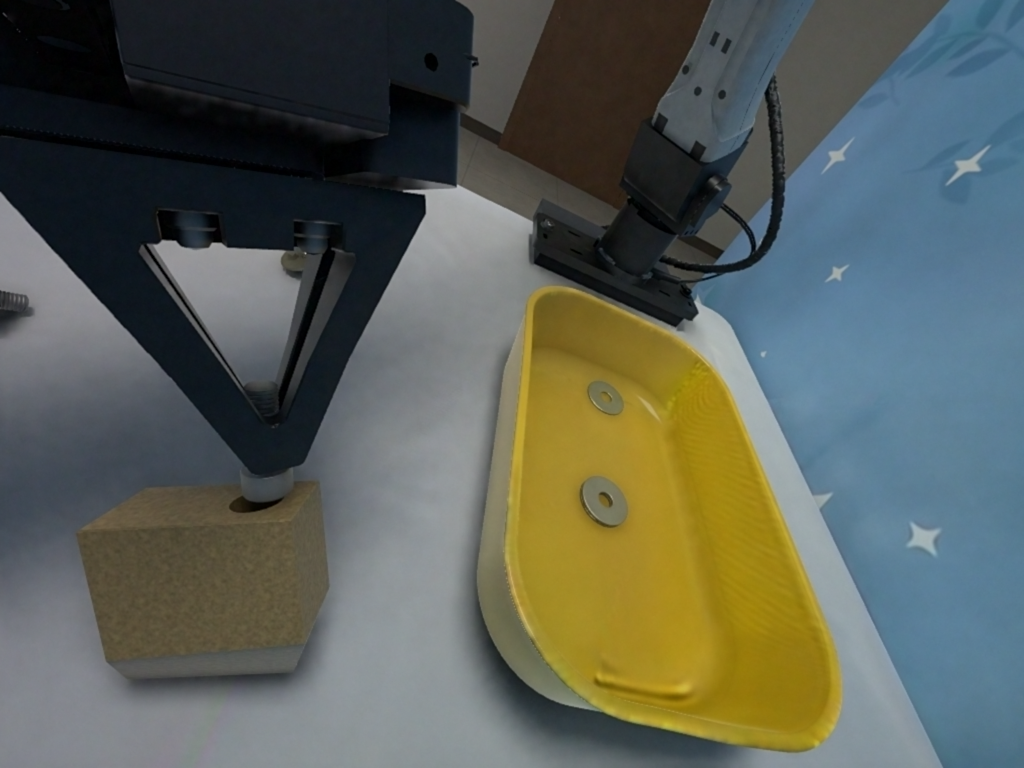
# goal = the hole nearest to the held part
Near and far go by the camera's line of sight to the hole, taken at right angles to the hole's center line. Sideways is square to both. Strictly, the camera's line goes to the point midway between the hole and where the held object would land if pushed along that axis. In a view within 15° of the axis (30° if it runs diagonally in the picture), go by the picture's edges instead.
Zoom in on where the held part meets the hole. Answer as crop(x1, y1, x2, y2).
crop(160, 310, 400, 550)
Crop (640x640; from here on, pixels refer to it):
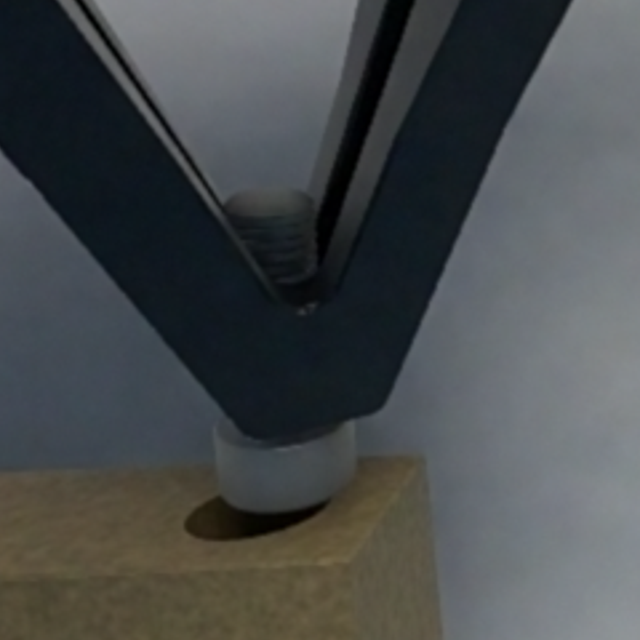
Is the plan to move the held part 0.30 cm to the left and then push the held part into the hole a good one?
Not yet. Swing the held part's back end 8.1° away from the viewer, pivoting on its leading end. Then make that move, and slide it straight in.
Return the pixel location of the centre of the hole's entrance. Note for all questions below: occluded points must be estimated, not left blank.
(260, 508)
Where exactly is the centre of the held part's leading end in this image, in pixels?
(289, 481)
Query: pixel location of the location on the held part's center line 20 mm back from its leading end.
(277, 315)
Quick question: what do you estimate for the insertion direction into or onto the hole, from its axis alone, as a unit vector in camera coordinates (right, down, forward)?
[-0.01, 0.98, 0.21]
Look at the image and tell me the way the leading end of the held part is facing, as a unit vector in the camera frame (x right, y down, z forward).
[-0.11, 0.94, 0.31]
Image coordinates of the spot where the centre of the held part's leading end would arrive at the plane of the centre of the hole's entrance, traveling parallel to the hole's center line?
(292, 500)
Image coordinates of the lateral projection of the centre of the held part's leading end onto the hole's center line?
(257, 488)
